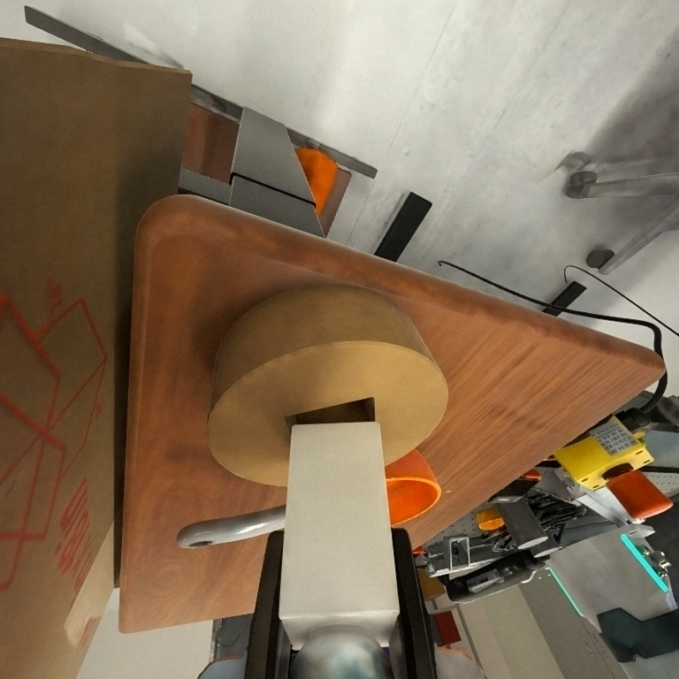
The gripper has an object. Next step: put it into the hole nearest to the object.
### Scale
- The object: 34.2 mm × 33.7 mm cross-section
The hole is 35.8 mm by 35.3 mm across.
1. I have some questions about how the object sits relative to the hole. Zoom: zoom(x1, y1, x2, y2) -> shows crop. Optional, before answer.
zoom(110, 279, 510, 679)
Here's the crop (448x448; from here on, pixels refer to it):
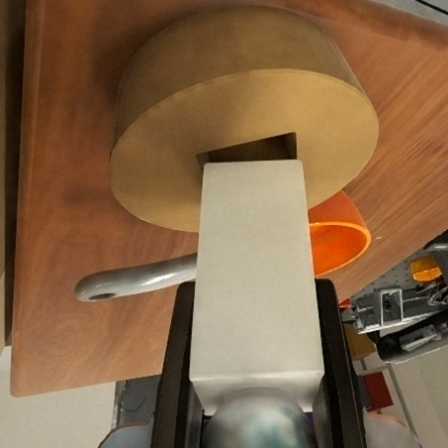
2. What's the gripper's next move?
Swing the object's rear end 9° right and 9° to the far side, pivoting on its leading end. Roll it 5° counterclockwise, as seen from its rear end. Move the object 1 mm right and 4 mm to the near side. Then guide it straight in.
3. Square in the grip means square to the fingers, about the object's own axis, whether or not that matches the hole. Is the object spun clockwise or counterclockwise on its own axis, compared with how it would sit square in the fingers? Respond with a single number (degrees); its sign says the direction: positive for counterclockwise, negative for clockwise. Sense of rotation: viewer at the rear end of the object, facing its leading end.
2
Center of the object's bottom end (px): (254, 191)
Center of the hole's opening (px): (251, 170)
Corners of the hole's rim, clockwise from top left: (194, 154), (296, 131), (298, 183), (214, 203)
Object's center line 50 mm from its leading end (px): (257, 359)
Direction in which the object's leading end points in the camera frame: [-0.02, -0.56, 0.83]
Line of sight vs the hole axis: 59°
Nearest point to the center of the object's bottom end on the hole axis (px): (255, 185)
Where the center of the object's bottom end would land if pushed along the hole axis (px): (251, 176)
